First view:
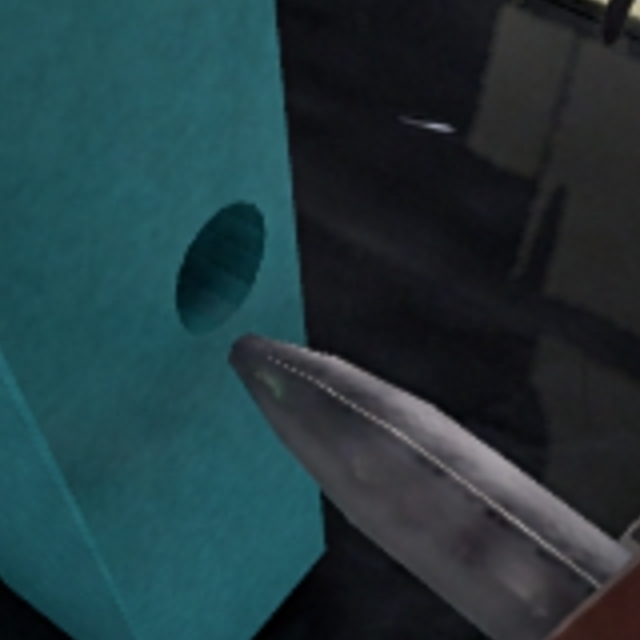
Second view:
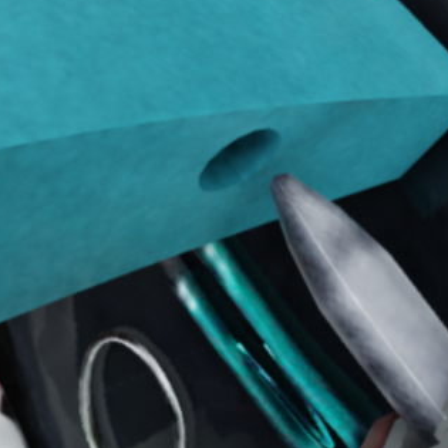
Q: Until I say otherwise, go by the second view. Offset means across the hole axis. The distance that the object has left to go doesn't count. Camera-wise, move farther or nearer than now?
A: Nearer
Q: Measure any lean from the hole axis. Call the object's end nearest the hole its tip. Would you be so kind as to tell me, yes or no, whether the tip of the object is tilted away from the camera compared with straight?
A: No
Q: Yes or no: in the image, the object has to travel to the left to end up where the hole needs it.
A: Yes
